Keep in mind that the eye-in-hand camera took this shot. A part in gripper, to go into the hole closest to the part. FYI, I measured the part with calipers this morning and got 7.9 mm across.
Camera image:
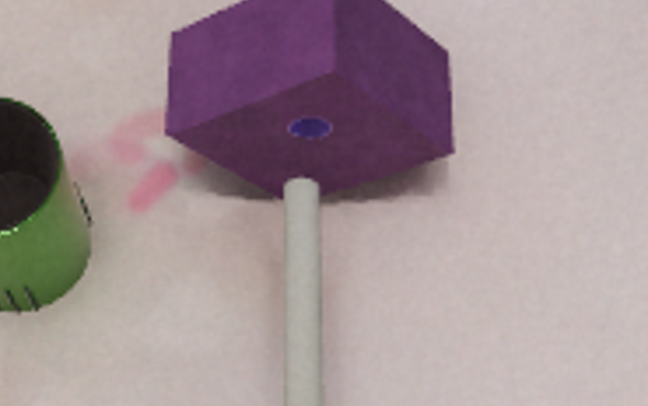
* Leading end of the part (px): (301, 187)
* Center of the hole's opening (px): (310, 127)
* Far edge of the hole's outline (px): (310, 137)
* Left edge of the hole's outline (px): (290, 127)
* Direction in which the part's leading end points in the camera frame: [0.02, -0.84, 0.54]

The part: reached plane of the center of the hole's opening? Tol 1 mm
No
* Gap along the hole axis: 1.29 cm
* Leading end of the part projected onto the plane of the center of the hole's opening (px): (301, 134)
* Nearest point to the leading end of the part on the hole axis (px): (310, 180)

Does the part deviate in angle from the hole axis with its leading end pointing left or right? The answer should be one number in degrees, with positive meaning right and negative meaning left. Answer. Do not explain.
-1

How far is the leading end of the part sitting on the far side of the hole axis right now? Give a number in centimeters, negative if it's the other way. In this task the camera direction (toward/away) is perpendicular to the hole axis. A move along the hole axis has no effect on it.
0.32

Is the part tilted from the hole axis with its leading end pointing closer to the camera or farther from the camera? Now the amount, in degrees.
9° farther

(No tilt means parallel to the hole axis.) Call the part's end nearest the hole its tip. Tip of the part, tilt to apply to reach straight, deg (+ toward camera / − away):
9°
